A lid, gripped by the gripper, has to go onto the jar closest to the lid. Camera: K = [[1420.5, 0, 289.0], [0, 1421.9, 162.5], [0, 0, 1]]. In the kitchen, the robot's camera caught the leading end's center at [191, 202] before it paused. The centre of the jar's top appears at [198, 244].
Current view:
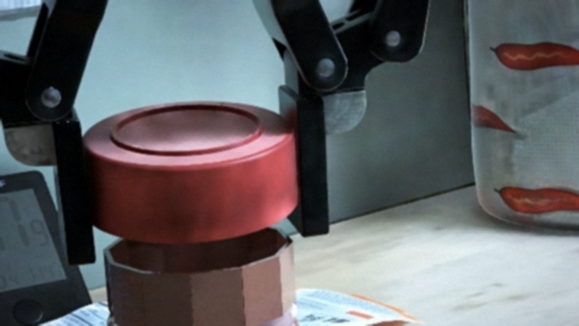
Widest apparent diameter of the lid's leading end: 216 px
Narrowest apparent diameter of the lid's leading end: 77 px
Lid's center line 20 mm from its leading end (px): [186, 129]
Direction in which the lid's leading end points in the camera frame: [0.03, 0.94, 0.33]
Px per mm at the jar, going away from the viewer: 1.1
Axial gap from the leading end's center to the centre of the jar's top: 11.7 mm
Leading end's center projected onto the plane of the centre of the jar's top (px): [194, 245]
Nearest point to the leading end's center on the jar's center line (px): [194, 202]

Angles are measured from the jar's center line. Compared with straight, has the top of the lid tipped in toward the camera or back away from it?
It has tipped 6 degrees in toward the camera.
